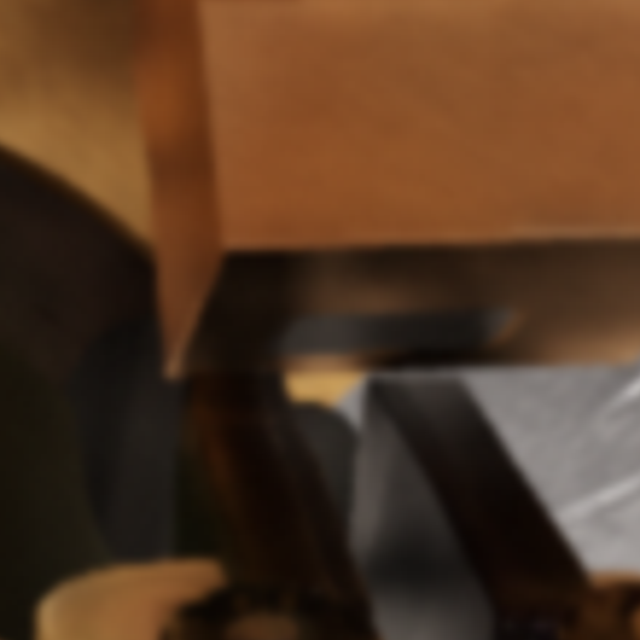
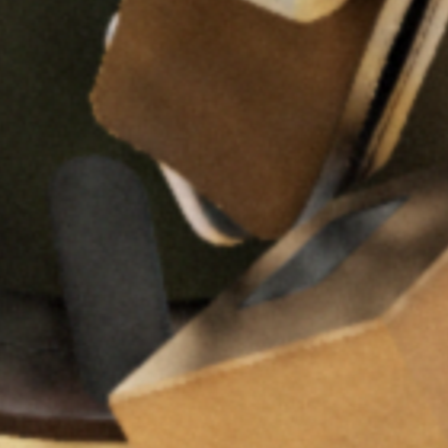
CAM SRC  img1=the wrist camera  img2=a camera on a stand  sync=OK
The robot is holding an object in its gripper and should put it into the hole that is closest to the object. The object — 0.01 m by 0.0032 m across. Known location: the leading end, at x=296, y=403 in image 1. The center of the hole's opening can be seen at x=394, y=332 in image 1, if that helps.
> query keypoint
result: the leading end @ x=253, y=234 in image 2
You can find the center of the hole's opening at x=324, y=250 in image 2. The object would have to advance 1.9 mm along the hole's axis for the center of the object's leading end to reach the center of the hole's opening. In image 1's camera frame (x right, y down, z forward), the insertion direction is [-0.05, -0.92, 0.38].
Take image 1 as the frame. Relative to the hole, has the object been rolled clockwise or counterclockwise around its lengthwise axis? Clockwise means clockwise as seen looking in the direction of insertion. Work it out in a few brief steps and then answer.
Across its leading end, its midline runs from x=247, y=399 to x=343, y=406
Matched to the hole, that would run from x=244, y=402 to x=347, y=404
So it's rolled about 13° clockwise
Answer: Clockwise
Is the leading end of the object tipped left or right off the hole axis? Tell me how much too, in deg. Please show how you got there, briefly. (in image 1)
Leading end at x=296, y=403
10 mm back along its center line: x=301, y=534
If it were straight, that would be at x=310, y=533
The difference has a component of 8.2 px left
At about 13.57 px/mm, that's 8.2 / 13.57 = 0.6 mm
Its tail end leans asin(0.6 / 10) = 3° that way, so its leading end points right
Answer: 3° right
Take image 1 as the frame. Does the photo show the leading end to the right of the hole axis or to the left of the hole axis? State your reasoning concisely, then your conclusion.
Leading end at x=296, y=403, hole at x=394, y=332
Gap along the axis ≈ 1.9 mm
Pushed straight in, it lands at x=293, y=379
Its miss has a component of 105.4 px left
Scale that way ≈ 13.67 px/mm
Offset = 105.4 / 13.67 = 7.7 mm
Answer: Left
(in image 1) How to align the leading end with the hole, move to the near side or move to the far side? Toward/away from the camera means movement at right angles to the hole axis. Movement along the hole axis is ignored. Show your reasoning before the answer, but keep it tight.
Image 1: leading end at x=296, y=403, hole at x=394, y=332
Image 2: leading end at x=253, y=234, hole at x=324, y=250
Let g be the gap along the axis, d the offset away from image 1's camera, and s the offset to the right in image 1
s ≈ -7.7 mm
In image 1 it looks 4.5 mm out along the axis: 0.96 g + 0.28 d + 0.01 s = 4.5
In image 2 it looks -5.1 mm across the axis (right is positive): -0.88 d - 0.47 s = -5.1
Solving: g = 1.9 mm, d = 9.9 mm
Answer: Near side
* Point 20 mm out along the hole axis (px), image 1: x=429, y=612
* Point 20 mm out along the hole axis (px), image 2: x=219, y=51
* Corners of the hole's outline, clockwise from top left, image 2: x=239, y=306, x=330, y=221, x=406, y=197, x=318, y=282
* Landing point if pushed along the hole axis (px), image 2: x=262, y=252
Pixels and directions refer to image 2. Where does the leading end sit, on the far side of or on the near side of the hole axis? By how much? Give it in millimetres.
11.5 mm to the far side
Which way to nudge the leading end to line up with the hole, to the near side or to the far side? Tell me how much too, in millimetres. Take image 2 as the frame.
11.5 mm to the near side
